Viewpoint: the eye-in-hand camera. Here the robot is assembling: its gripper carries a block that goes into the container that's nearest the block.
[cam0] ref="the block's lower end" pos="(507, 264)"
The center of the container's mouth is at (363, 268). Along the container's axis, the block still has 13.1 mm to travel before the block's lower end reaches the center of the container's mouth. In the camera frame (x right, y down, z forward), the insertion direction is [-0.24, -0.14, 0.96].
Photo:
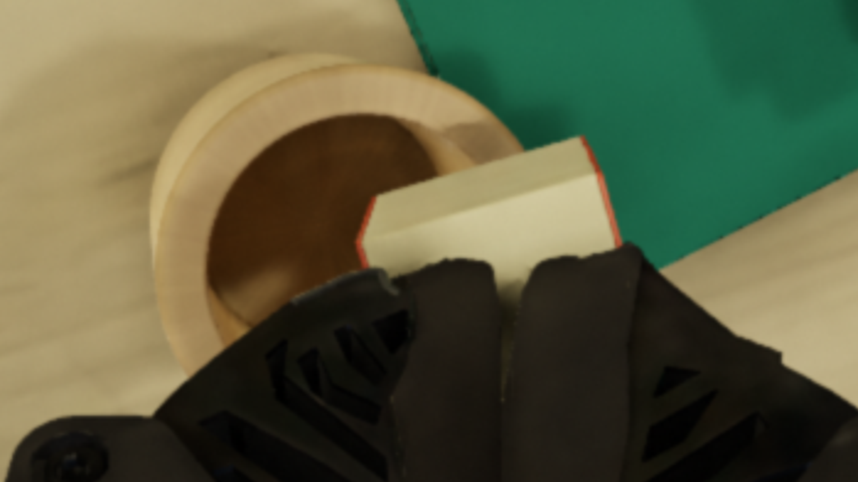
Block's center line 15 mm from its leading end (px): (510, 292)
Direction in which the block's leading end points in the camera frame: [-0.02, -0.21, 0.98]
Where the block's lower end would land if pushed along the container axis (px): (486, 250)
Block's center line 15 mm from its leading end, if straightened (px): (535, 283)
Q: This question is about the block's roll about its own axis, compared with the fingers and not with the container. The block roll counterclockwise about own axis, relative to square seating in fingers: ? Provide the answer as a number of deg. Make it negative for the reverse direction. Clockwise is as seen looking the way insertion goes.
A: +16.3
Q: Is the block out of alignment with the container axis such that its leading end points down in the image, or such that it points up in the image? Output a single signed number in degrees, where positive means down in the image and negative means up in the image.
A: -3.9
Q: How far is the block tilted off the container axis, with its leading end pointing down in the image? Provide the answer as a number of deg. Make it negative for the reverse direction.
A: -3.9
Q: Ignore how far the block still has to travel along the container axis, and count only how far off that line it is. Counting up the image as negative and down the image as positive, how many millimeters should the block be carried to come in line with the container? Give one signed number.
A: +1.9 mm
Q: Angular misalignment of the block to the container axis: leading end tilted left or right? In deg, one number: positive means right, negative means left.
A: +12.8
